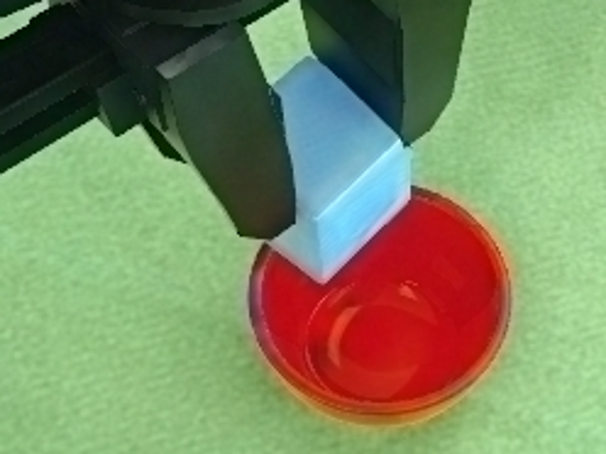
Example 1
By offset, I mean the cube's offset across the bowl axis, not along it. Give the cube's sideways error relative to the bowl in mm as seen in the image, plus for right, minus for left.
-11 mm

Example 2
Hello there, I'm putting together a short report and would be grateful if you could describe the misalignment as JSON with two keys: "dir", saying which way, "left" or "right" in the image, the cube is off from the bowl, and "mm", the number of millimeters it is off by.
{"dir": "left", "mm": 11}

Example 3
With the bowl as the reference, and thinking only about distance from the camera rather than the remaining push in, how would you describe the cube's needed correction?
Closer to the camera

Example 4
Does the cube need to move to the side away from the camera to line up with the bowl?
No
